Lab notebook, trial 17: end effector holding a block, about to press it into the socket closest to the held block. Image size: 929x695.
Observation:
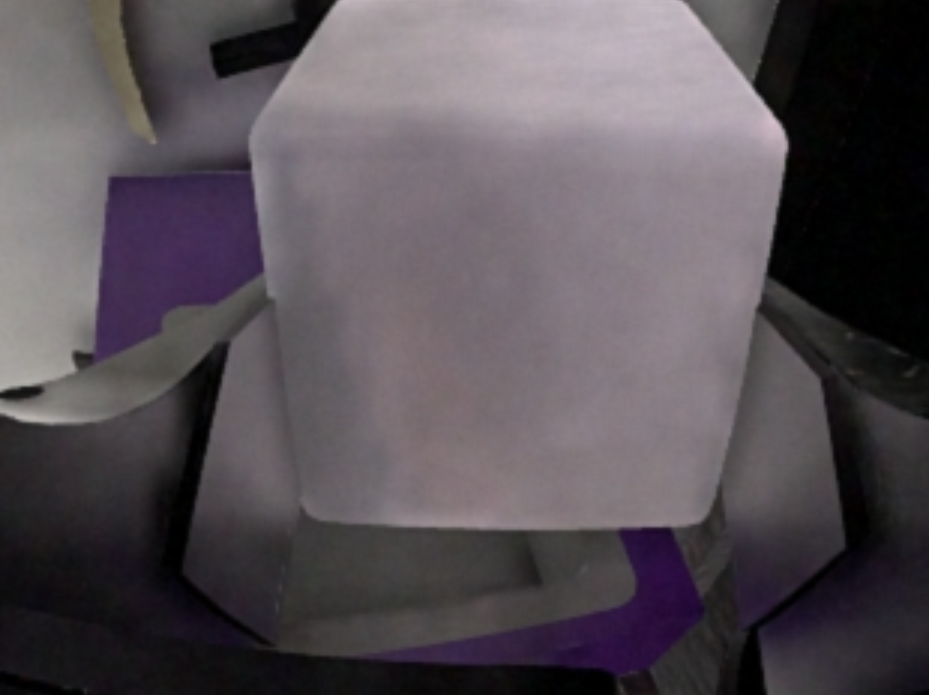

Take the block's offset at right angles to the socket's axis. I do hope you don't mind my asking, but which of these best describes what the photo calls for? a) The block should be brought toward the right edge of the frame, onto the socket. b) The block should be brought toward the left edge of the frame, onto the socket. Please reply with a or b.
b
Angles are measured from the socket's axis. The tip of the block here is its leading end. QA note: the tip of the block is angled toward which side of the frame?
Right
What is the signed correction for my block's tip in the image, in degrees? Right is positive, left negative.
-11°
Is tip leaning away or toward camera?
toward
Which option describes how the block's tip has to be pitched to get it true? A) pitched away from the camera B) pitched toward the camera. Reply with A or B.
A
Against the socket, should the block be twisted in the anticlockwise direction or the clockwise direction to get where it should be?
anticlockwise
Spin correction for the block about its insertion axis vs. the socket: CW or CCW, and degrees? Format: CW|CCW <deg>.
CCW 17
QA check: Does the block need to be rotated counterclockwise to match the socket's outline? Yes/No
Yes
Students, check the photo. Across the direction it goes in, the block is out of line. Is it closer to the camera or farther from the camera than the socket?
Farther
